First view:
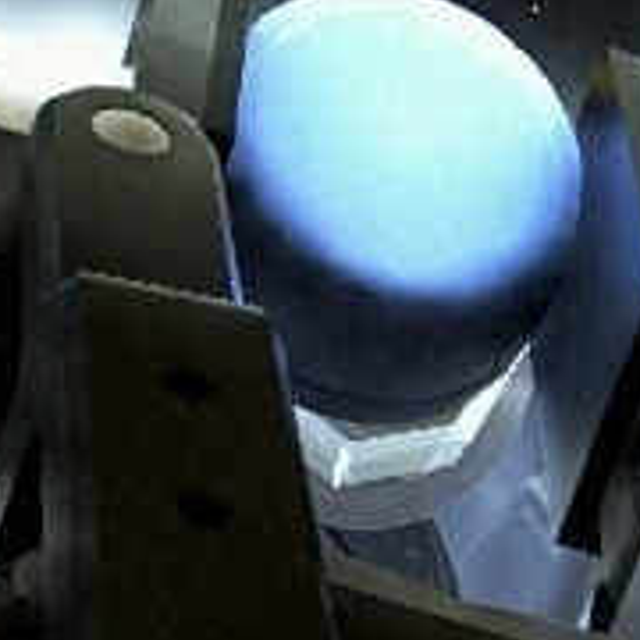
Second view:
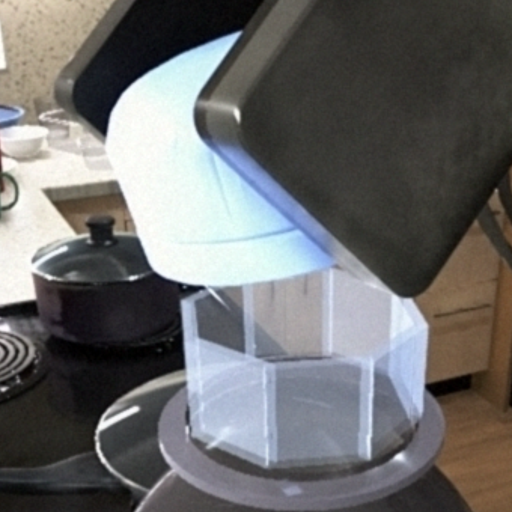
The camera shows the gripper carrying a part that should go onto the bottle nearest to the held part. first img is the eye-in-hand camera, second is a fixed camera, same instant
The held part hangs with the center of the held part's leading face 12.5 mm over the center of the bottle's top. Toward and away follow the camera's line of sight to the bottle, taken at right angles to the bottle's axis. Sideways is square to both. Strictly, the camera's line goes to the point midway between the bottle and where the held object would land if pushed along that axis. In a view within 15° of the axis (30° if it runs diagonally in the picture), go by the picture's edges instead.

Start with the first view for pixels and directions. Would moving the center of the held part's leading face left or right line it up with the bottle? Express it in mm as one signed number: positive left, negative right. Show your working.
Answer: Lower end at [358, 233], bottle at [379, 294]
Gap along the axis ≈ 12.5 mm
Pushed straight on, it lands at [342, 273]
Its miss has a component of 42.9 px left
Scale that way ≈ 11.82 px/mm
Offset = 42.9 / 11.82 = 3.6 mm
Answer: -3.6
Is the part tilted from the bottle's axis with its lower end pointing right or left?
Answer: Left
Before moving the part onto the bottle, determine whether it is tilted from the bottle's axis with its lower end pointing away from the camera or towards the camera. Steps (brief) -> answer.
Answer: If it were straight, the part would be seen about 17° from end-on
It's seen about 33° from end-on
Its top leans 33 - 17 = 16° away from the camera, so its lower end points towards the camera
Answer: Towards
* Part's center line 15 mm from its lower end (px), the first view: [406, 135]
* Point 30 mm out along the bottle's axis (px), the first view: [427, 191]
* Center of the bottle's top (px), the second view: [300, 312]
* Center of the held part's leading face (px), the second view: [309, 206]
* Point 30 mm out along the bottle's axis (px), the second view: [298, 4]
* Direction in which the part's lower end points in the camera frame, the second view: [0.26, 0.81, 0.53]
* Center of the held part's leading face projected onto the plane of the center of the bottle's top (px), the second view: [309, 325]
